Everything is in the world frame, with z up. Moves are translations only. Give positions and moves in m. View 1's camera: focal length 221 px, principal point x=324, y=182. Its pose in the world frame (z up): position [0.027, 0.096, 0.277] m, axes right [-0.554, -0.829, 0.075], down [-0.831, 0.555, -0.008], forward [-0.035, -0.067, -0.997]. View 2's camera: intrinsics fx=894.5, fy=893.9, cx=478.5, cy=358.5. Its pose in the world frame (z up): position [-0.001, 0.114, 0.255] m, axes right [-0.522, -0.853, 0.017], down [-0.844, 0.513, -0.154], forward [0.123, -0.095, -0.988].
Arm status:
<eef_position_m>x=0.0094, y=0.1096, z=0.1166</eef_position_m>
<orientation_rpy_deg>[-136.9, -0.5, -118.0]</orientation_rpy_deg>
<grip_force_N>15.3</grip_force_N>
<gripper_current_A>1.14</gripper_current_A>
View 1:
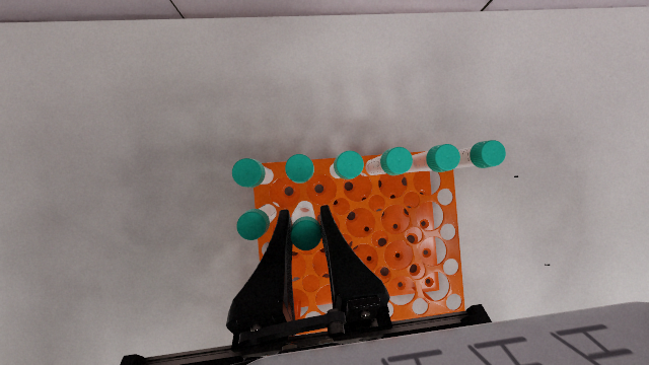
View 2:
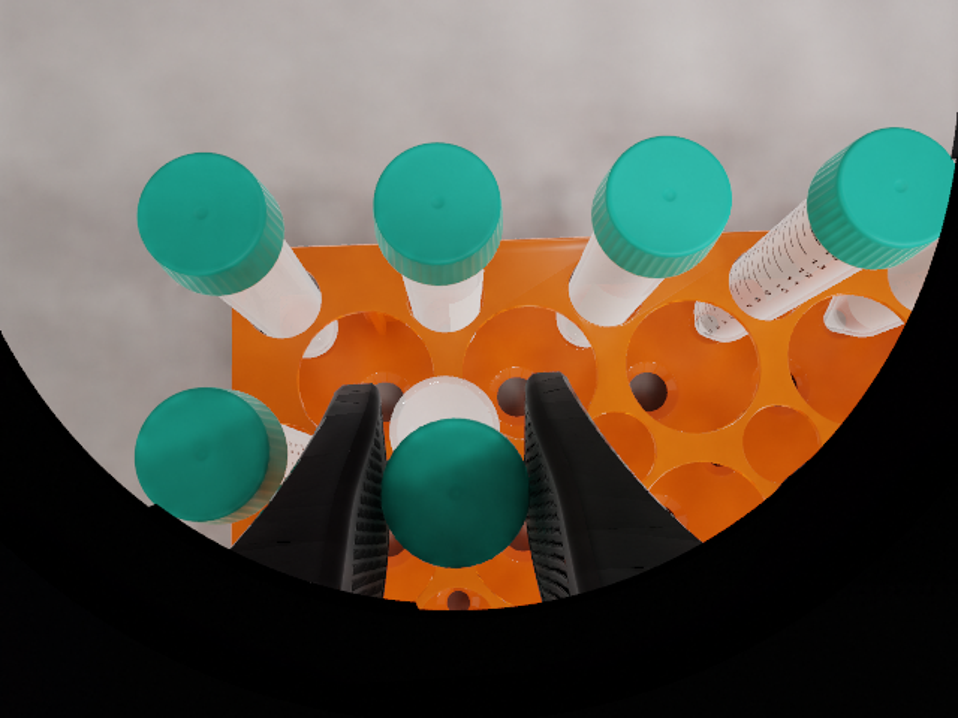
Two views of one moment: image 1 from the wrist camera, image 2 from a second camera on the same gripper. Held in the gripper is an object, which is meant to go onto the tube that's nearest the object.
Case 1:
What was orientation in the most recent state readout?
[-136.9, -0.5, -118.0]
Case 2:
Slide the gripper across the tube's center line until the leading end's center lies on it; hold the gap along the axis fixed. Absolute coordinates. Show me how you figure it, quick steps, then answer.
Now at x=0.0094, y=0.1096, z=0.1166
Move by x=0.0087, y=-0.0032, z=0.0000
x: 0.0094 + 0.0087 = 0.0181
y: 0.1096 - 0.0032 = 0.1064
z: 0.1166 + 0.0000 = 0.1166
So: x=0.0181, y=0.1064, z=0.1166
